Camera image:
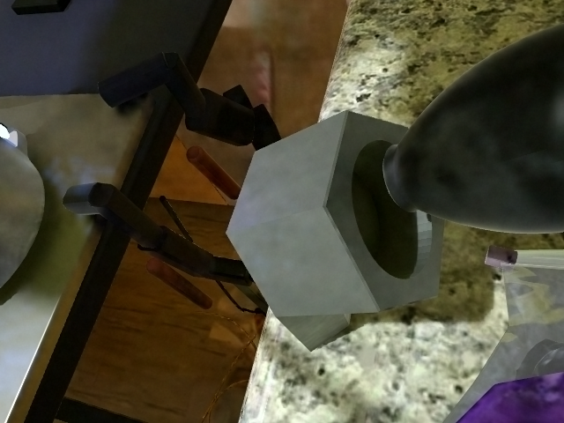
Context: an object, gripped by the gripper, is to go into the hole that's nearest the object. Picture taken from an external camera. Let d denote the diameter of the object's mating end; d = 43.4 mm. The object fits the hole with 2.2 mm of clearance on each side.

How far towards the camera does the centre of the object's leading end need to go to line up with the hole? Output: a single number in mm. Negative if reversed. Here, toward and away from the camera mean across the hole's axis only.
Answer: 7
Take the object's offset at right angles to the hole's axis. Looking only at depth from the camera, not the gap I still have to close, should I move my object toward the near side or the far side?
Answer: Toward the near side.
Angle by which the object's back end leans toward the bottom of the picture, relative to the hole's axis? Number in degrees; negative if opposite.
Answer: -0.9
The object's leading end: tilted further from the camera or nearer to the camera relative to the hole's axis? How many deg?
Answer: further, 0.1°
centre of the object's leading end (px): (401, 179)
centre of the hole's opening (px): (395, 208)
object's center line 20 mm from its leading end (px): (456, 162)
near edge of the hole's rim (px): (355, 220)
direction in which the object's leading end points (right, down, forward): [-0.68, 0.21, 0.71]
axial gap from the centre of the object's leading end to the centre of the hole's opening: 1 mm
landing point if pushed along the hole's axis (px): (398, 179)
